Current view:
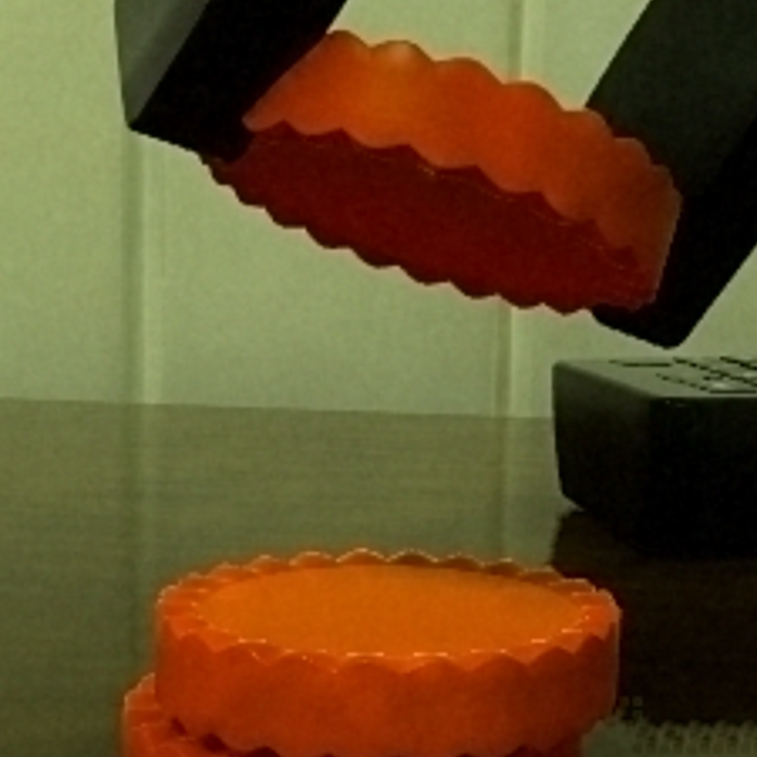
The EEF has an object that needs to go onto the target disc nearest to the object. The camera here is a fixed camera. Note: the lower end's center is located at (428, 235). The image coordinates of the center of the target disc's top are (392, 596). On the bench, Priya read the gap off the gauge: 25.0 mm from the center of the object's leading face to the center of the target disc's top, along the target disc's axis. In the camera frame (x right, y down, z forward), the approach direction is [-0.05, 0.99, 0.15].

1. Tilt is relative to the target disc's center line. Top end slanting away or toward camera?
away

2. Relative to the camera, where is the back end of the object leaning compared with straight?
Away from the camera

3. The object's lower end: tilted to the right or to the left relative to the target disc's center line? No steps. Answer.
left

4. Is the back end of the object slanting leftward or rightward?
It slants rightward.

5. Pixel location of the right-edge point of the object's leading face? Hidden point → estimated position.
(652, 304)

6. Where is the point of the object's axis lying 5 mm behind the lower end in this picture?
(449, 166)

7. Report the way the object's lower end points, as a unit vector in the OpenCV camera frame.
[-0.27, 0.95, -0.14]

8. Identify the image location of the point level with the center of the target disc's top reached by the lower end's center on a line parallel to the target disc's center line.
(417, 596)

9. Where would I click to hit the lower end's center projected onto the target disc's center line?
(402, 234)
